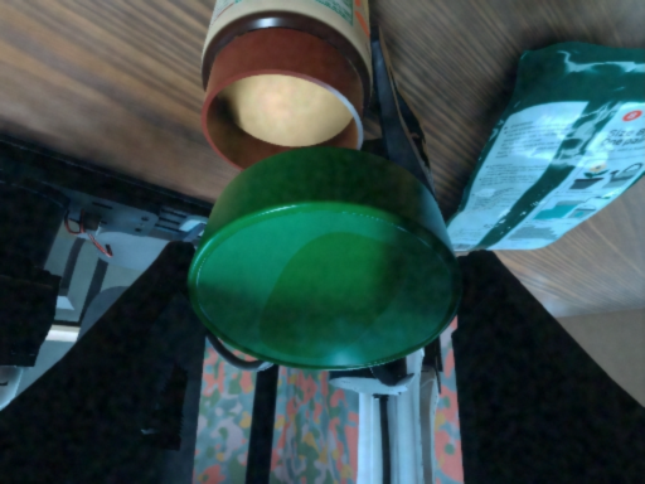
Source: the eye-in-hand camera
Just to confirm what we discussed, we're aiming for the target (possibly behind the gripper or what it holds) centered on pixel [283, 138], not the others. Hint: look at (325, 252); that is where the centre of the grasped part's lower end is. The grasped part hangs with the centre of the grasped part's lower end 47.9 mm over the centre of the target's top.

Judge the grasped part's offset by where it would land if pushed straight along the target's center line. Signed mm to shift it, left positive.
16.0 mm
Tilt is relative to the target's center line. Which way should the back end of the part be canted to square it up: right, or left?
It should be canted right.
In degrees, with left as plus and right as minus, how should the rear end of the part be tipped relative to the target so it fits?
-2°
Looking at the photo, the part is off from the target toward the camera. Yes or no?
Yes
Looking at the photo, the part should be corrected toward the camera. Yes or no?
No
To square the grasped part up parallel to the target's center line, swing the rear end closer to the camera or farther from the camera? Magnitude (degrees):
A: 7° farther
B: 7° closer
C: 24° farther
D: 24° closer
C
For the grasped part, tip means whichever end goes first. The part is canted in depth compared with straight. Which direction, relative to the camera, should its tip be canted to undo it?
Toward the camera
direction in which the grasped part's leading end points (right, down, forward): [0.02, -0.69, 0.73]
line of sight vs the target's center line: 50°
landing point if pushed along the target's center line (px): (329, 125)
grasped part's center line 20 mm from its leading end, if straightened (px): (323, 321)
